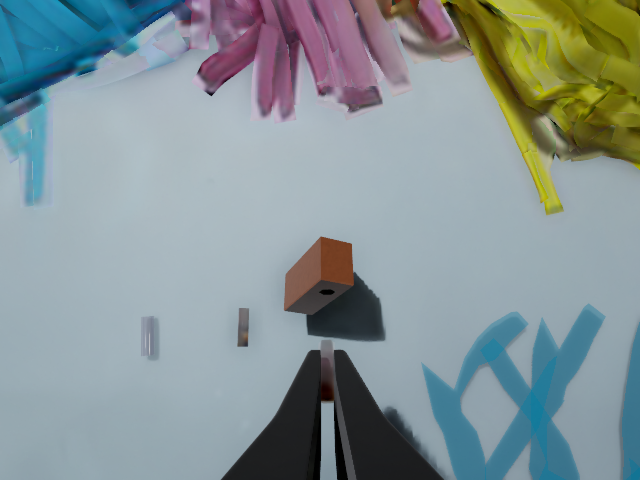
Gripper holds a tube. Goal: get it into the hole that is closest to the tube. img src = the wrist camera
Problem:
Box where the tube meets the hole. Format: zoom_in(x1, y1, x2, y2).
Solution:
zoom_in(220, 250, 410, 440)
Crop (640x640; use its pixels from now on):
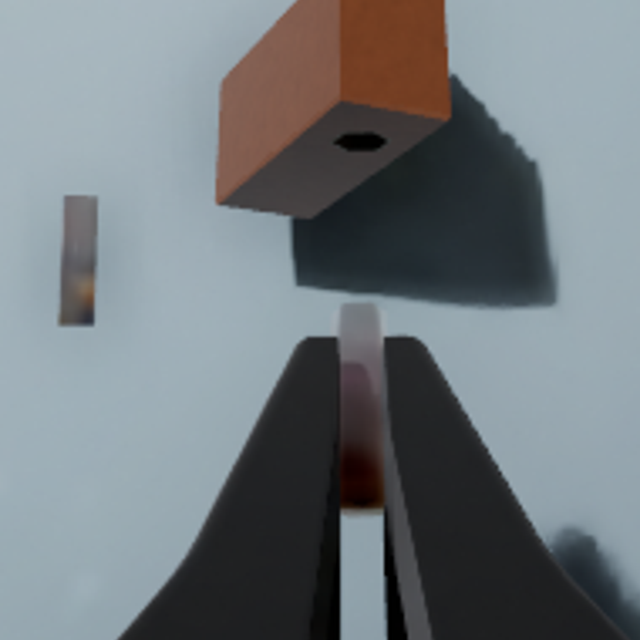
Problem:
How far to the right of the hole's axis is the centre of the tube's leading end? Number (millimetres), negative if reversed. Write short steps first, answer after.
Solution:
Leading end at (359, 313), hole at (360, 142)
Gap along the axis ≈ 19.5 mm
Pushed straight in, it lands at (357, 111)
Its miss has a component of 3.0 px left
Scale that way ≈ 9.98 px/mm
Offset = 3.0 / 9.98 = 0.3 mm
Answer: -0.3
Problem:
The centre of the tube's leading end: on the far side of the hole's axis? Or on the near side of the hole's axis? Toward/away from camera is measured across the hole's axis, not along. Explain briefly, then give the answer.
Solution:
Leading end at (359, 313), hole at (360, 142)
Gap along the axis ≈ 19.5 mm
Pushed straight in, it lands at (357, 111)
Its miss has a component of 30.2 px to the near side
Scale that way ≈ 3.8 px/mm
Offset = 30.2 / 3.8 = 7.9 mm
Answer: near side
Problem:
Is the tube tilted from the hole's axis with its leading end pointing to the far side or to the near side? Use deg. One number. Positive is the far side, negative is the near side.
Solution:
12
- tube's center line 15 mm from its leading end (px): (362, 484)
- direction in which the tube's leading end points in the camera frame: [0.00, -0.75, 0.66]
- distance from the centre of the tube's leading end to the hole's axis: 7.9 mm
